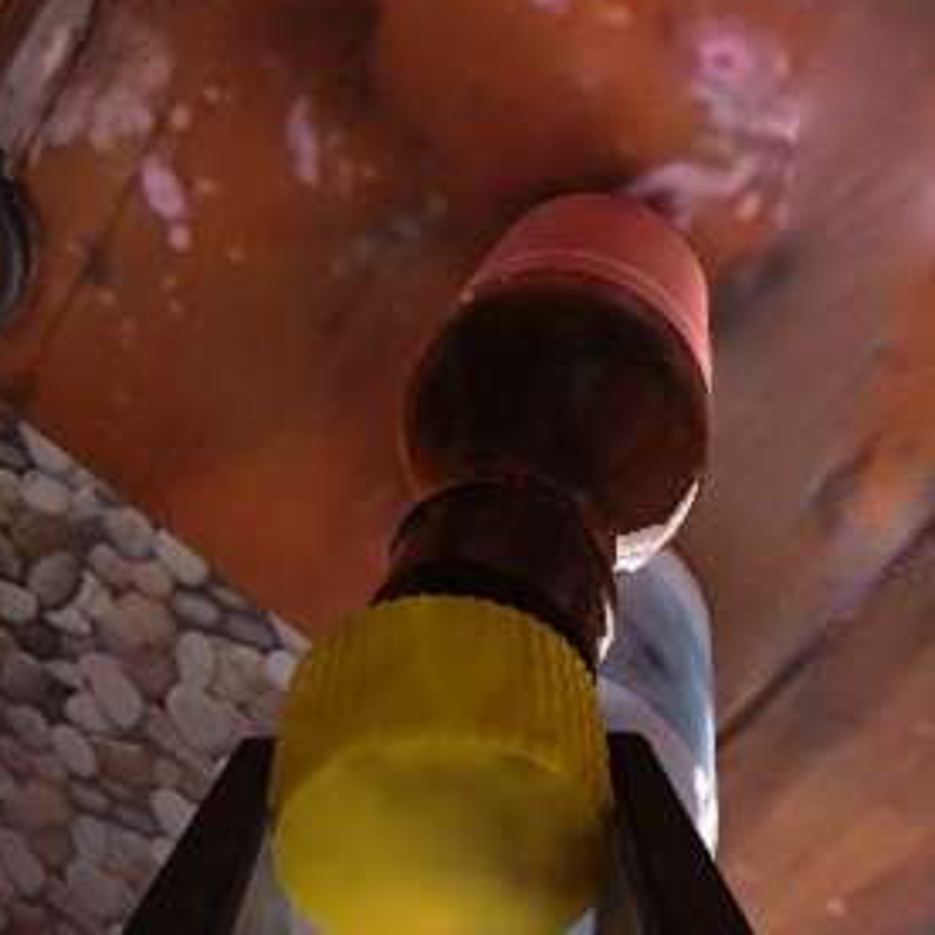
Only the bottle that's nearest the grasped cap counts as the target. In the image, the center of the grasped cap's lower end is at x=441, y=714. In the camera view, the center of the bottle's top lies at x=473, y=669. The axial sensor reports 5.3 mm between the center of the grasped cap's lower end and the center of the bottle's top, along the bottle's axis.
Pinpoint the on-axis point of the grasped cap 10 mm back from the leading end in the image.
x=440, y=814

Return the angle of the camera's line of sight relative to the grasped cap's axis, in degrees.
51°

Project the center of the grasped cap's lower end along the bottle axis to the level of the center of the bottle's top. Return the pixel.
x=454, y=676

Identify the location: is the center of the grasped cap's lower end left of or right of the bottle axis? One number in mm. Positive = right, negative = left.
-2

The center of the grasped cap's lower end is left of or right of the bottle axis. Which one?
left

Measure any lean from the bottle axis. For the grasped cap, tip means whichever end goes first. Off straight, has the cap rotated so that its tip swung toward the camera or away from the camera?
Toward the camera

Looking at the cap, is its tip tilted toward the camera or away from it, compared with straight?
toward

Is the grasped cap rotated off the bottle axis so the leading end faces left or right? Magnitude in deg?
left, 16°

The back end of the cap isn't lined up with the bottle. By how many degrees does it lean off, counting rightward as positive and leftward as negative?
+16°

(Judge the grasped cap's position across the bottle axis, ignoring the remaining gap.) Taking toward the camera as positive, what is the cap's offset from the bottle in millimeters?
-2 mm

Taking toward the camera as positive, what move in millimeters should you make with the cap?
2 mm

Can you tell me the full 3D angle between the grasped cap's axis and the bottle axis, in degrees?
17°
